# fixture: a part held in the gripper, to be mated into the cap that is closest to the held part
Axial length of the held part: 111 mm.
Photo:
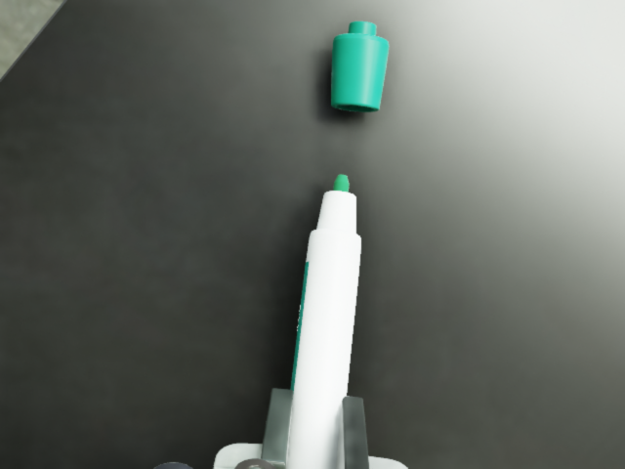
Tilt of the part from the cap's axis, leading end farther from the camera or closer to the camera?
Farther
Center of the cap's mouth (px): [355, 108]
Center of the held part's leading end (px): [342, 175]
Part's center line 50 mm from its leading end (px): [326, 322]
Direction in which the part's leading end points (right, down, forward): [0.12, -0.97, 0.21]
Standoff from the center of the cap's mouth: 23.4 mm
